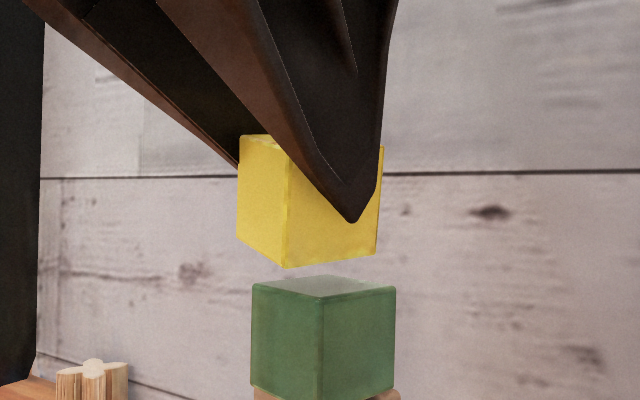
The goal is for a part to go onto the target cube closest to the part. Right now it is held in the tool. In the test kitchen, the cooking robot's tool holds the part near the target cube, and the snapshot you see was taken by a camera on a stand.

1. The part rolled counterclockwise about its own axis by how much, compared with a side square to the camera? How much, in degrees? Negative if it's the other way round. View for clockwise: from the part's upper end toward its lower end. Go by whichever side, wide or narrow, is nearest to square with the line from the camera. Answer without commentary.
32

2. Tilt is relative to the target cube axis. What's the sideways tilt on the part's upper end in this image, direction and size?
Right, 2°

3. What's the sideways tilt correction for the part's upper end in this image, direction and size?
Left, 2°

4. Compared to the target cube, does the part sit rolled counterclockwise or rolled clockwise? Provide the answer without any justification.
Clockwise

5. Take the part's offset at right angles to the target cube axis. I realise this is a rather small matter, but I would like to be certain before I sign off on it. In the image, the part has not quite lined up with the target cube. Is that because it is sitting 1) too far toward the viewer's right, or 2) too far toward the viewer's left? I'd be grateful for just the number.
2

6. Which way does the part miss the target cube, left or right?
left

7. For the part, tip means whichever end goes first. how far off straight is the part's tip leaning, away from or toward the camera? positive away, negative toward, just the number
+12°

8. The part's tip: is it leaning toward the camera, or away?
away

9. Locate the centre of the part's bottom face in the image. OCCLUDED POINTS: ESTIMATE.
[304, 246]

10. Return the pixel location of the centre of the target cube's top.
[324, 284]

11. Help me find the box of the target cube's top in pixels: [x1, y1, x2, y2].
[249, 272, 399, 298]

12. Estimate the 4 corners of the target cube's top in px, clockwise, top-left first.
[249, 282], [327, 272], [399, 285], [319, 298]

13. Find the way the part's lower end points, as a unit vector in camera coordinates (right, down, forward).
[-0.06, 0.98, 0.20]

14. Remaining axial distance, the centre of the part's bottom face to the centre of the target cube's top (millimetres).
10 mm

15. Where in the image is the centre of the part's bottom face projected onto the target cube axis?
[324, 247]

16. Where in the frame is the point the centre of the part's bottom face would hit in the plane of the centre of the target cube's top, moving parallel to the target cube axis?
[303, 282]
